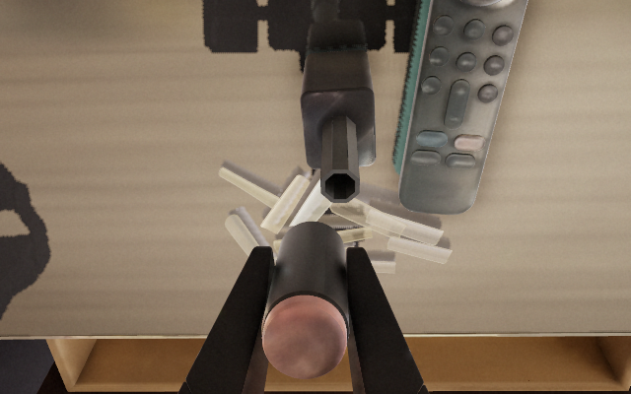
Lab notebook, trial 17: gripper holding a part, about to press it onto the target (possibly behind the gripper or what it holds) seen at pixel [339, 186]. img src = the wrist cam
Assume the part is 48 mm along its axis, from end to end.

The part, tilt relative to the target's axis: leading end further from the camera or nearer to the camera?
Further

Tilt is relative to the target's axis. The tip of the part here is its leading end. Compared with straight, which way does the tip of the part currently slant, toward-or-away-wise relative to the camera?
Away from the camera

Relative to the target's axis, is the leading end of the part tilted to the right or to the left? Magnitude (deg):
0°

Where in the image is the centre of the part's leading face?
(312, 252)

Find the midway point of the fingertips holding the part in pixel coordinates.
(303, 256)

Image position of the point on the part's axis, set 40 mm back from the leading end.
(305, 325)

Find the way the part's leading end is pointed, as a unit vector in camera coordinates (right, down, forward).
[0.02, -0.25, 0.97]

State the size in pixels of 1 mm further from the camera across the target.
2.8

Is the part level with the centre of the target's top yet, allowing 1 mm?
No

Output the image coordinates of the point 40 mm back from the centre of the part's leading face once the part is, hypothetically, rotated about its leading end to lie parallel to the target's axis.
(305, 377)

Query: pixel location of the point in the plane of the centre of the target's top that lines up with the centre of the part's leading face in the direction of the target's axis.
(315, 186)

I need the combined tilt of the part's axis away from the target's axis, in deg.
18°

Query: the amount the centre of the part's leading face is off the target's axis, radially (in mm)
7.5 mm
